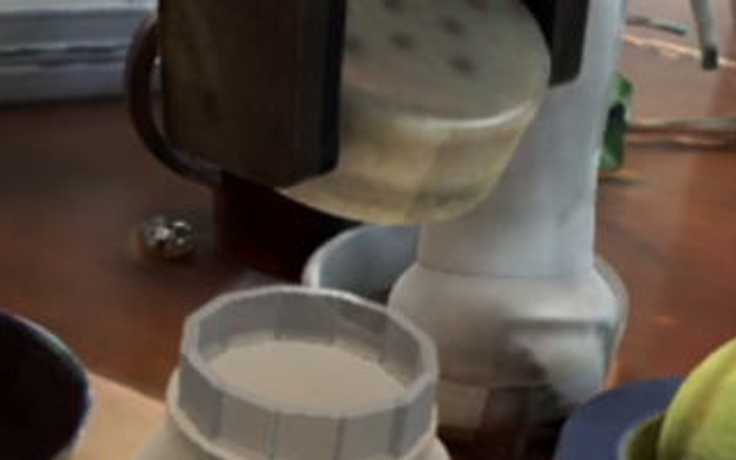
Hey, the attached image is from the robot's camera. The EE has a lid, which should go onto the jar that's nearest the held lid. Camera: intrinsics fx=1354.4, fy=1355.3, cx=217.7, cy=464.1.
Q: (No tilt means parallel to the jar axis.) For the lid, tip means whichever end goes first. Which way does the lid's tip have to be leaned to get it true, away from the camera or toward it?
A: Toward
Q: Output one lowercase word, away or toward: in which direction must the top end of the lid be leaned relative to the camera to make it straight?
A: away
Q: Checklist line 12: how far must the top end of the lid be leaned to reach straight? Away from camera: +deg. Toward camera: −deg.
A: 14°
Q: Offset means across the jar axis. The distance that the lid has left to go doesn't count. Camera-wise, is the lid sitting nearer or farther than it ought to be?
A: farther
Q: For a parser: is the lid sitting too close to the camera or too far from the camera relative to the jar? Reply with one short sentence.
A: It is too far from the camera.
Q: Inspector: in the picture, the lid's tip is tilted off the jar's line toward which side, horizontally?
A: Left
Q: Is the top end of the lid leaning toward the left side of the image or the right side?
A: Right side
